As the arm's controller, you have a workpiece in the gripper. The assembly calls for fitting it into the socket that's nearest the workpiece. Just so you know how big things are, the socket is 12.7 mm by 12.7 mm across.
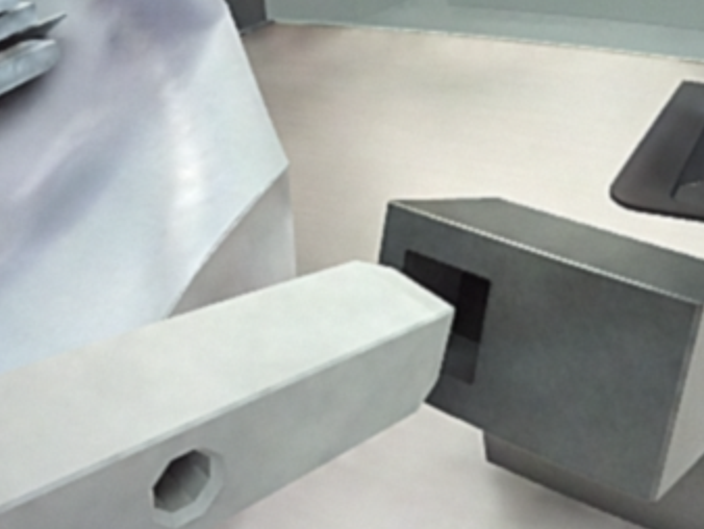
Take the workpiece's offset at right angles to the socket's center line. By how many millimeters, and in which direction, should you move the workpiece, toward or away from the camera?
2 mm away from the camera
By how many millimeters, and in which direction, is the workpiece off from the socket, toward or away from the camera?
2 mm toward the camera
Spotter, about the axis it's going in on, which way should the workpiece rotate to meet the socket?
Counterclockwise
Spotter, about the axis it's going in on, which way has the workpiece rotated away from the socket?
Clockwise
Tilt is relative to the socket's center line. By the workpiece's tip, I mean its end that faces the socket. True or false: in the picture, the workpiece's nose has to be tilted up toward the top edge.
False
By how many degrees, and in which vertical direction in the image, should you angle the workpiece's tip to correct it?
7° down
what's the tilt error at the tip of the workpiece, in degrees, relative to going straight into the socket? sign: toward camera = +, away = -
+4°
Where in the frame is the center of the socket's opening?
(438, 316)
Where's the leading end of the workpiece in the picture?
(415, 323)
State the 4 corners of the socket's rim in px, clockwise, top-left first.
(405, 248), (491, 280), (473, 385), (390, 348)
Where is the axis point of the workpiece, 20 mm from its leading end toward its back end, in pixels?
(273, 384)
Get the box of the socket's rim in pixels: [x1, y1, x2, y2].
[390, 248, 491, 385]
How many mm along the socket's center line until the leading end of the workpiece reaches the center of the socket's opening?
7 mm
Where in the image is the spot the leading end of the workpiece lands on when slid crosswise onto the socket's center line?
(401, 324)
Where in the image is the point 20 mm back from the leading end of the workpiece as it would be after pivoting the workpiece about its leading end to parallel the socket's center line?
(274, 356)
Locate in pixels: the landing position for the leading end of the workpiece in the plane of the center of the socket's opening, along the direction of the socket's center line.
(451, 315)
